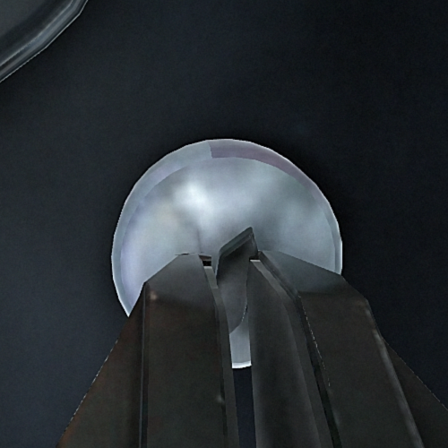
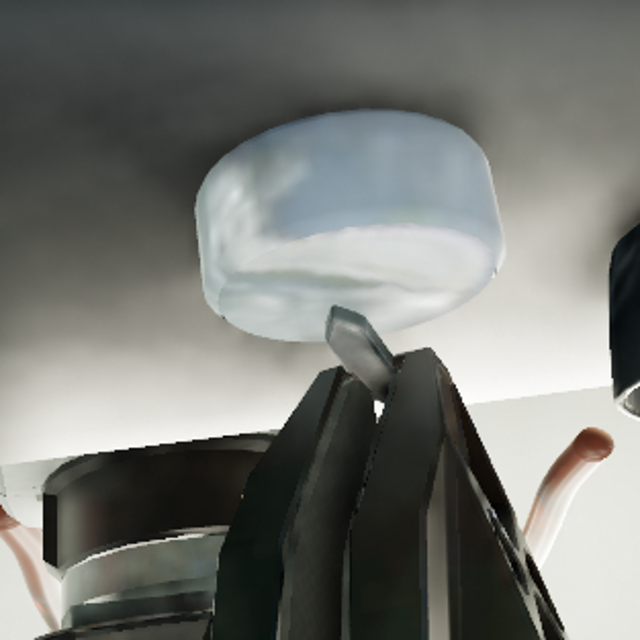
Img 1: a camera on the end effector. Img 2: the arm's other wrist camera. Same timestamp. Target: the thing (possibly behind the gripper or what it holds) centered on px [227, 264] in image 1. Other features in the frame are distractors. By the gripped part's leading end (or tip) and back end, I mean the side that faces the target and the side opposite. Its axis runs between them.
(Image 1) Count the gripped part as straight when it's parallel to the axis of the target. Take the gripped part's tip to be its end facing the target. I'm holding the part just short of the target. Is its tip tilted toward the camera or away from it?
Toward the camera.
